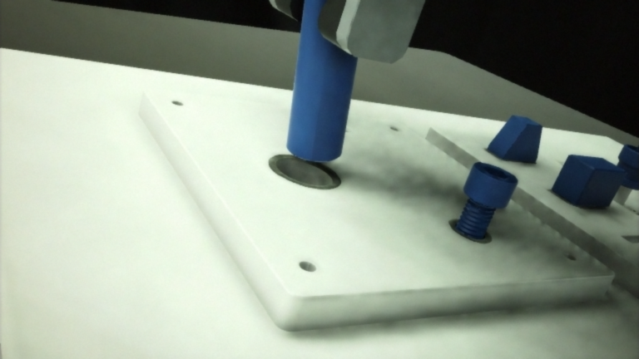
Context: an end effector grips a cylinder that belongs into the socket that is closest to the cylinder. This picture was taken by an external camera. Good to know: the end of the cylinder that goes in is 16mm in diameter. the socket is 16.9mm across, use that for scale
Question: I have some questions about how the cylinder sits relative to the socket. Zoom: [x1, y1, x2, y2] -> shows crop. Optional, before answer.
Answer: [190, 0, 440, 250]
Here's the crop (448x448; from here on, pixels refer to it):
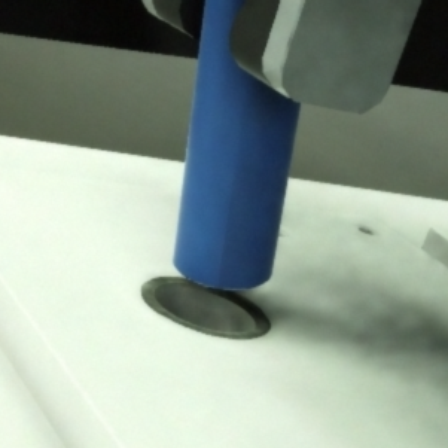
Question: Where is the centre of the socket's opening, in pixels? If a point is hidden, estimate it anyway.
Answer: (205, 306)
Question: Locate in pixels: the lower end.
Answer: (222, 268)
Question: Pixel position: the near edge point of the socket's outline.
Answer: (199, 326)
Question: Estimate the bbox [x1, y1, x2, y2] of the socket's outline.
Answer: [153, 282, 256, 332]
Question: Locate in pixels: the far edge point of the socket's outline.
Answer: (211, 288)
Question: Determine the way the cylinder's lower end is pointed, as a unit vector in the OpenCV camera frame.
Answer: [-0.13, 0.88, 0.46]
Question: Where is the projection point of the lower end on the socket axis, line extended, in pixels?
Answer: (216, 274)
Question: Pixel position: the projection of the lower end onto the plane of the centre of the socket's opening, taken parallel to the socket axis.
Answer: (211, 300)
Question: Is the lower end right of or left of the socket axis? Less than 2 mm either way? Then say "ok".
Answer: ok
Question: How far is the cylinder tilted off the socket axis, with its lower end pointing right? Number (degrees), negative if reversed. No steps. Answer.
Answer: 9
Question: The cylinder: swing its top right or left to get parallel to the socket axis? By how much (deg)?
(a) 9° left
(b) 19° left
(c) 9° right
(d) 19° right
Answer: c
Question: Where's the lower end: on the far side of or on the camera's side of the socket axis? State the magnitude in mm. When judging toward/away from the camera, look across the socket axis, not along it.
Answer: Far side, 3.5 mm
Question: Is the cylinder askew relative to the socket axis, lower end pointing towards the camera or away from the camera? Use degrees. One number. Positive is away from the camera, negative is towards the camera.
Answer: 6
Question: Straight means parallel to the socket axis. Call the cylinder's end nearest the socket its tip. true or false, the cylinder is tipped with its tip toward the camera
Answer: false
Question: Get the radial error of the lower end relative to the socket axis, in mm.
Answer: 3.5 mm
